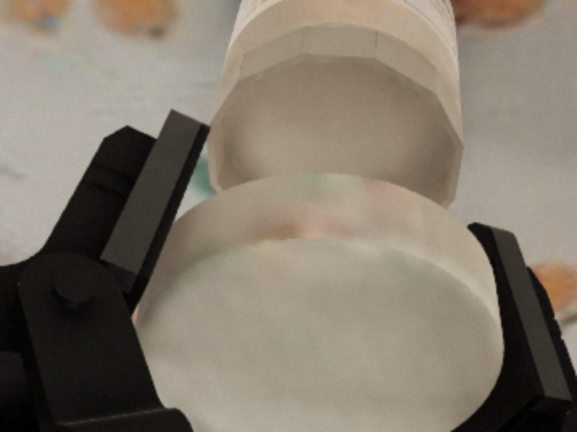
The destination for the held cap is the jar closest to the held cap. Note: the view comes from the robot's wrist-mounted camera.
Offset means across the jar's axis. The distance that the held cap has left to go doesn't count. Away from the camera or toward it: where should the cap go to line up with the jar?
Away from it
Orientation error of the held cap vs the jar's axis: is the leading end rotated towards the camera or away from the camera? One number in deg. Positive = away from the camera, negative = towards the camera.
-1
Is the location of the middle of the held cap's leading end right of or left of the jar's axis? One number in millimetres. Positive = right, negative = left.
0.1
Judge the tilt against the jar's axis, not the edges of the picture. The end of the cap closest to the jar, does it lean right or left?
It leans left.
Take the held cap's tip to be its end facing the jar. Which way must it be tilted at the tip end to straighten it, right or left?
right
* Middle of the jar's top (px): (332, 165)
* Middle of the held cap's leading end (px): (319, 304)
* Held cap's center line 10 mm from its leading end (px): (318, 355)
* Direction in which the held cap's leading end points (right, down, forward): [0.00, -0.71, 0.70]
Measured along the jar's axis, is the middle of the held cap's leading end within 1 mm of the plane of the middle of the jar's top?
No
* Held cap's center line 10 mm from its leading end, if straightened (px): (314, 354)
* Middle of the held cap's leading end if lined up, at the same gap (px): (318, 307)
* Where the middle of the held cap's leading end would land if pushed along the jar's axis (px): (333, 162)
